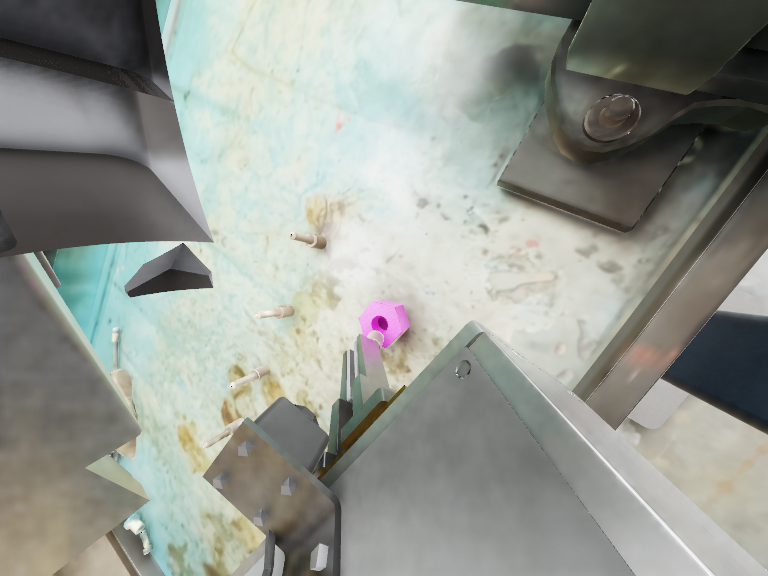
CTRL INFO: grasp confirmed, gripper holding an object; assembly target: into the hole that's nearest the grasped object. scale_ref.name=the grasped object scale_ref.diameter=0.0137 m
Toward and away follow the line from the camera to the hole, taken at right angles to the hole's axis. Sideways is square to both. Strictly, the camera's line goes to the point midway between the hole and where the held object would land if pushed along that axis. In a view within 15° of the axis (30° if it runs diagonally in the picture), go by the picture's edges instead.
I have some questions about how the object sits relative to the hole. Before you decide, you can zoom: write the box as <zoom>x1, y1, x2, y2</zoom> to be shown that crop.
<zoom>340, 280, 440, 380</zoom>
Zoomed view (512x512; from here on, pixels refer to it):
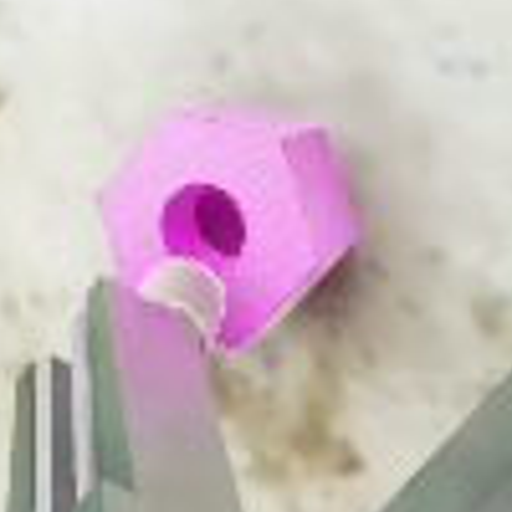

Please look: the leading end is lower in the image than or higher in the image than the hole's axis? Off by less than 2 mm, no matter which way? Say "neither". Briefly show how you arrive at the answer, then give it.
Leading end at (182,298), hole at (202,228)
Gap along the axis ≈ 5.7 mm
Pushed straight in, it lands at (196,290)
Its miss has a component of 52.0 px toward the bottom of the picture
Scale that way ≈ 6.18 px/mm
Offset = 52.0 / 6.18 = 8.4 mm
So: Lower

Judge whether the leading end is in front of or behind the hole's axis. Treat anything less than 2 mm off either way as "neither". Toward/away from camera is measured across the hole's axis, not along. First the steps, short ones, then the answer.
Leading end at (182,298), hole at (202,228)
Gap along the axis ≈ 5.7 mm
Pushed straight in, it lands at (196,290)
Its miss has a component of 32.8 px away from the viewer
Scale that way ≈ 5.59 px/mm
Offset = 32.8 / 5.59 = 5.9 mm
So: Behind

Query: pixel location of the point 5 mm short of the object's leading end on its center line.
(177,310)

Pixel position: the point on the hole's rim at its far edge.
(164,248)

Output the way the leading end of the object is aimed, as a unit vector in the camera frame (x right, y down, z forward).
[0.14, -0.19, 0.97]

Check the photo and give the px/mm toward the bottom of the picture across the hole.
6.2

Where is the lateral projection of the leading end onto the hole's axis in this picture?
(189,234)

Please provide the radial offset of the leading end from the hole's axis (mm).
10.3 mm
